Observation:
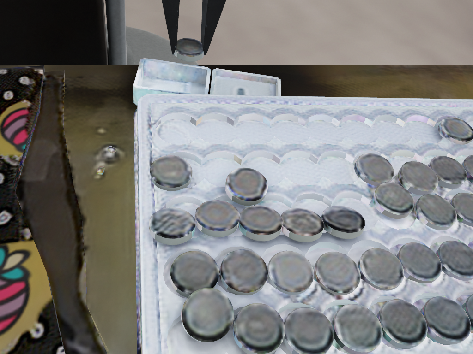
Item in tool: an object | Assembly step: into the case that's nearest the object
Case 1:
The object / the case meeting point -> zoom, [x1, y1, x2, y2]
[110, 0, 300, 190]
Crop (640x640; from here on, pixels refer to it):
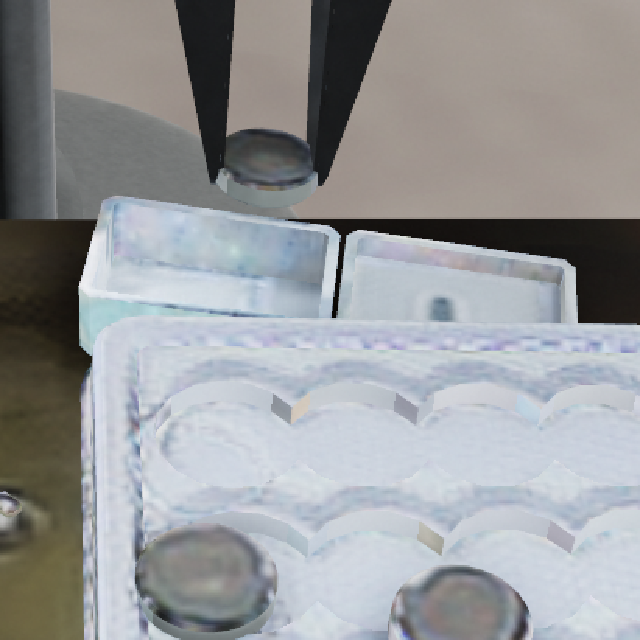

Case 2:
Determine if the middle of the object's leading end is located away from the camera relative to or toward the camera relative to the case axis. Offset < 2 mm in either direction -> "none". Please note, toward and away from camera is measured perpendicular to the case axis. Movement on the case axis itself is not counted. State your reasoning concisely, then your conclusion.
Bottom at (265, 181), case at (214, 260)
Gap along the axis ≈ 8.7 mm
Pushed straight in, it lands at (259, 244)
Its miss has a component of 19.8 px away from the camera
Scale that way ≈ 5.7 px/mm
Offset = 19.8 / 5.7 = 3.5 mm
=> Away

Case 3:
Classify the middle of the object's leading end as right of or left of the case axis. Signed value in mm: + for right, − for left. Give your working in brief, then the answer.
Bottom at (265, 181), case at (214, 260)
Gap along the axis ≈ 8.7 mm
Pushed straight in, it lands at (259, 244)
Its miss has a component of 44.4 px right
Scale that way ≈ 8.99 px/mm
Offset = 44.4 / 8.99 = 4.9 mm
=> 4.9

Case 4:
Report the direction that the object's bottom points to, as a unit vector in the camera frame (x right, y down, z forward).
[-0.14, 0.65, 0.74]

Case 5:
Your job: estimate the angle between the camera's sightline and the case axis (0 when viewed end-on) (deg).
51°
